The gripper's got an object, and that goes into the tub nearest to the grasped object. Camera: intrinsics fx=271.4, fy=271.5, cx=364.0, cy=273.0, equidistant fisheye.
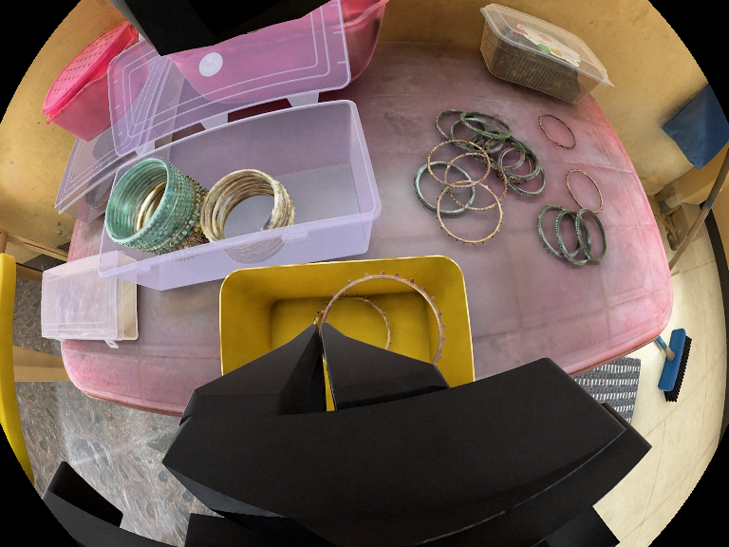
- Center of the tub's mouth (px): (341, 346)
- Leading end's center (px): (381, 336)
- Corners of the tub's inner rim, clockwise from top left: (223, 272), (458, 255), (473, 413), (228, 424)
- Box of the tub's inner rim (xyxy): [223, 255, 473, 424]
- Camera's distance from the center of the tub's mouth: 12.8 cm
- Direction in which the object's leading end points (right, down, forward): [0.07, 0.14, 0.99]
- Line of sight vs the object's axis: 5°
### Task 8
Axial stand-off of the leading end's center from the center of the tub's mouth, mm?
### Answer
Can't tell exactly from nearly end-on: probably 0 to 9 mm. A look from the side would help.
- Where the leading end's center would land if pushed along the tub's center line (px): (380, 336)
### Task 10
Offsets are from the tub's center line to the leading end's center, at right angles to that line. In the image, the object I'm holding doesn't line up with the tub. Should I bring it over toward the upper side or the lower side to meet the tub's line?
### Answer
lower
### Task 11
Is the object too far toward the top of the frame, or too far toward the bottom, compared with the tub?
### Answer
Too far toward the top
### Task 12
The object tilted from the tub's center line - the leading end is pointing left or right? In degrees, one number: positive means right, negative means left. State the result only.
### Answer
4
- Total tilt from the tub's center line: 7°
